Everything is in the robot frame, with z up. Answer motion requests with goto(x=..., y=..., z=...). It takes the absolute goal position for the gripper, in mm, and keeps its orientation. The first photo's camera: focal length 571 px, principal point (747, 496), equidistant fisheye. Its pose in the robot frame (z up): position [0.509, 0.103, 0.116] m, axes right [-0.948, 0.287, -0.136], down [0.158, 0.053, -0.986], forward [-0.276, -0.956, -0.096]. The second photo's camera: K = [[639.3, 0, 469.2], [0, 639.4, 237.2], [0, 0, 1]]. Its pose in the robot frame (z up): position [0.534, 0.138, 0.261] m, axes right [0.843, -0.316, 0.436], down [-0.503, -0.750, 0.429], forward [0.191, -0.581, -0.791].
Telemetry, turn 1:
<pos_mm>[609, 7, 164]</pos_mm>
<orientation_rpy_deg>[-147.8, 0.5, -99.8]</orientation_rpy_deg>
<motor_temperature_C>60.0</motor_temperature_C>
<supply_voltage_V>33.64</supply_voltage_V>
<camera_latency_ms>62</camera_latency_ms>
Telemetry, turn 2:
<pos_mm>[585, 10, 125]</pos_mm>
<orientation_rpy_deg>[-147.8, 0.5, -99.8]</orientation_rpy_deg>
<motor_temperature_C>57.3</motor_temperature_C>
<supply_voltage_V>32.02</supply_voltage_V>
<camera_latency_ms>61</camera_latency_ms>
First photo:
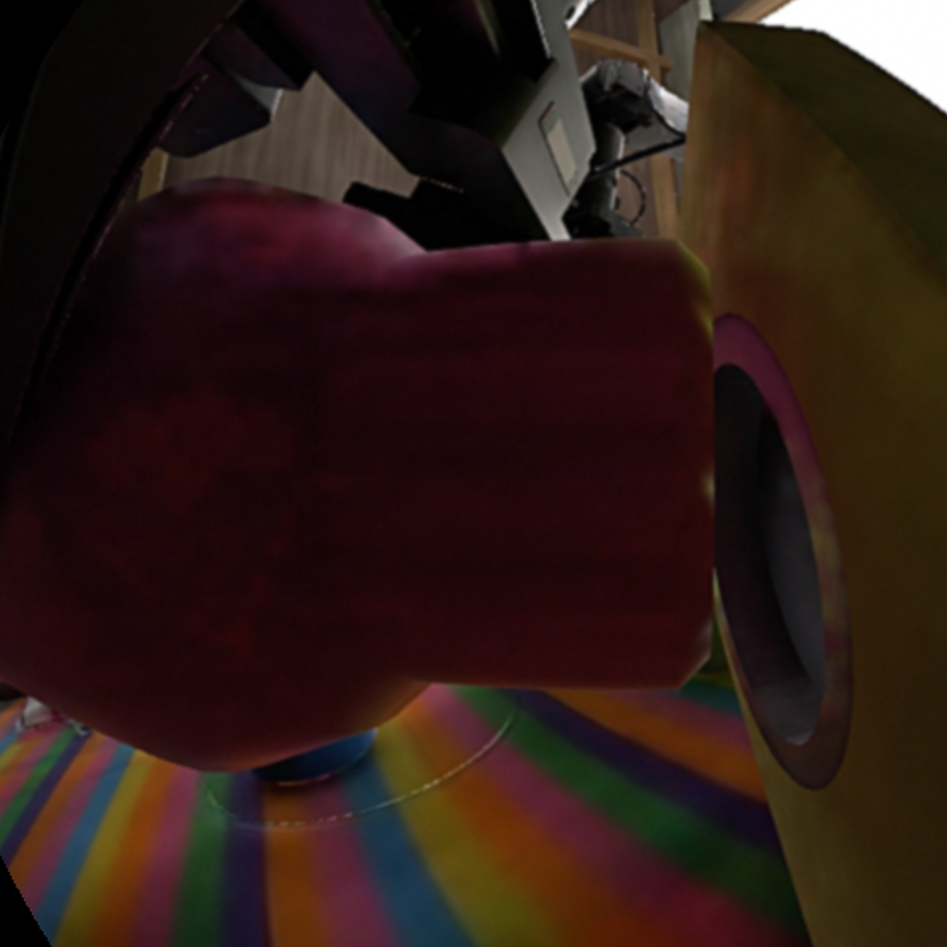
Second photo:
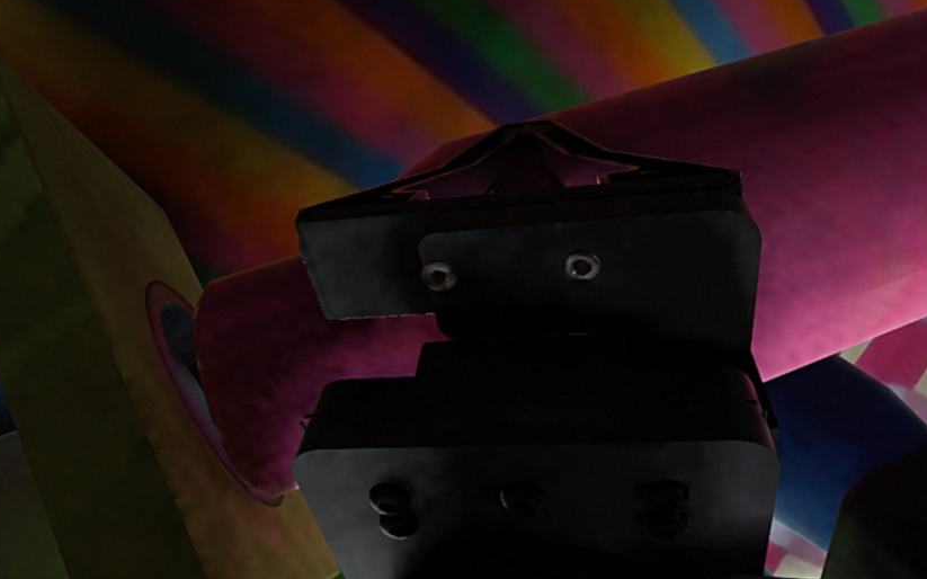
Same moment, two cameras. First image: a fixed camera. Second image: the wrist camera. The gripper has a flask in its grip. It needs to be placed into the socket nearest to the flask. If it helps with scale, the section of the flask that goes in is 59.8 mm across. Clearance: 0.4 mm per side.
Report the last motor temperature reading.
57.3 C

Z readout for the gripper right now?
125
